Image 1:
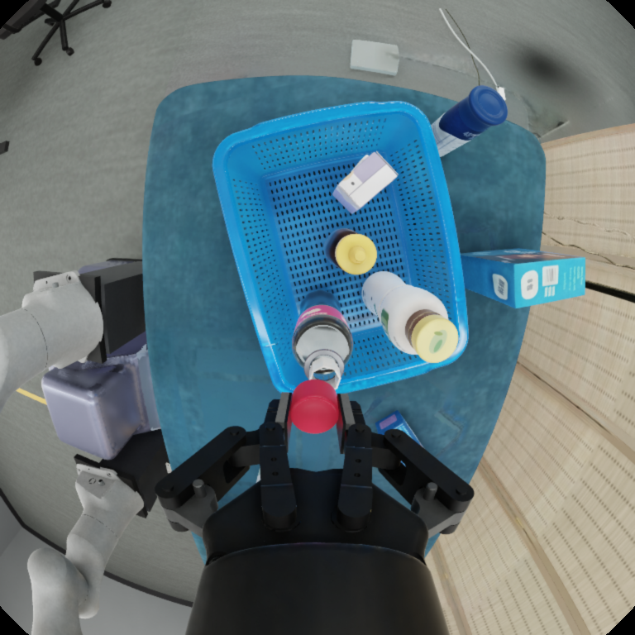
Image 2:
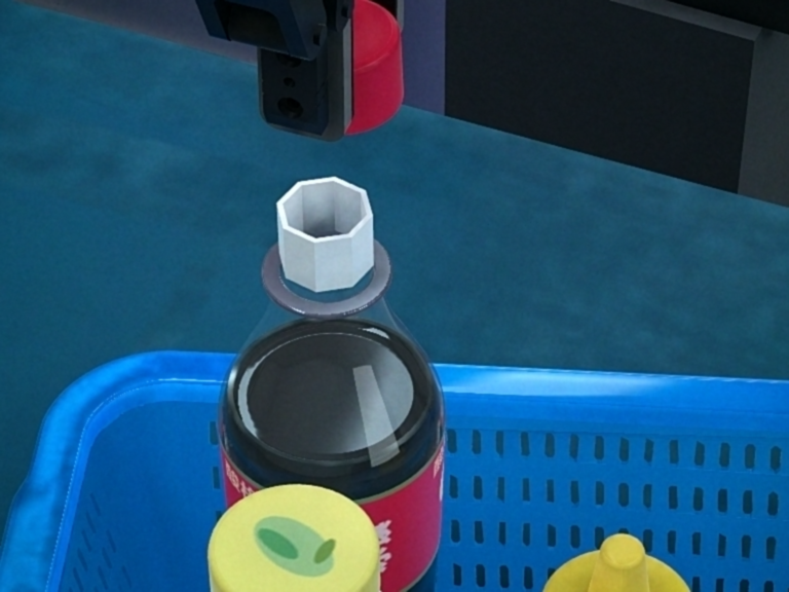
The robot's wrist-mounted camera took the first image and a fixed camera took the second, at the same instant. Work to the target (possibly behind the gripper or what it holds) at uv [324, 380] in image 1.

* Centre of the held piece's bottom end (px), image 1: x=314, y=398
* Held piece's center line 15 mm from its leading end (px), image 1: x=314, y=411
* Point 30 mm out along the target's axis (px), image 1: x=326, y=400
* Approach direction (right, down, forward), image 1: [-0.01, -0.27, 0.96]
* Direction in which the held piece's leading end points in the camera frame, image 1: [-0.01, -0.30, 0.95]
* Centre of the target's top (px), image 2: x=324, y=209
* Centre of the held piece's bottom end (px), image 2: x=342, y=95
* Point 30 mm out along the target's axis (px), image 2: x=321, y=120
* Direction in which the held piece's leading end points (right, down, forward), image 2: [0.04, 0.72, 0.69]
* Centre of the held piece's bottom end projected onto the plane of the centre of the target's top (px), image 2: x=345, y=191
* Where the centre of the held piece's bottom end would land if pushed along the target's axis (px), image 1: x=314, y=376
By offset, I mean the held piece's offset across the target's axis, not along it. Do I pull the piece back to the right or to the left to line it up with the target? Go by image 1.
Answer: right
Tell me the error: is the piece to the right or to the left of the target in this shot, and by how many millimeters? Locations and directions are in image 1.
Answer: To the left, 7.9 millimeters
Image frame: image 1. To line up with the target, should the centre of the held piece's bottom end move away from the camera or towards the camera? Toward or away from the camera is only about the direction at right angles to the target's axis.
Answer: Away
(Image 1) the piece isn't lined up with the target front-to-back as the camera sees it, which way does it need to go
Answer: back, away from the camera
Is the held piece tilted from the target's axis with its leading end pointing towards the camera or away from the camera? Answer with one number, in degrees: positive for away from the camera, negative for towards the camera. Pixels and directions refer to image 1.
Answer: -2
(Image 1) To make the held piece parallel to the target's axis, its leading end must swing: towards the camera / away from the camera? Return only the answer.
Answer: Away
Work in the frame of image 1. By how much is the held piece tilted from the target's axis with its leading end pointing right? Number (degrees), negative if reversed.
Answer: 0
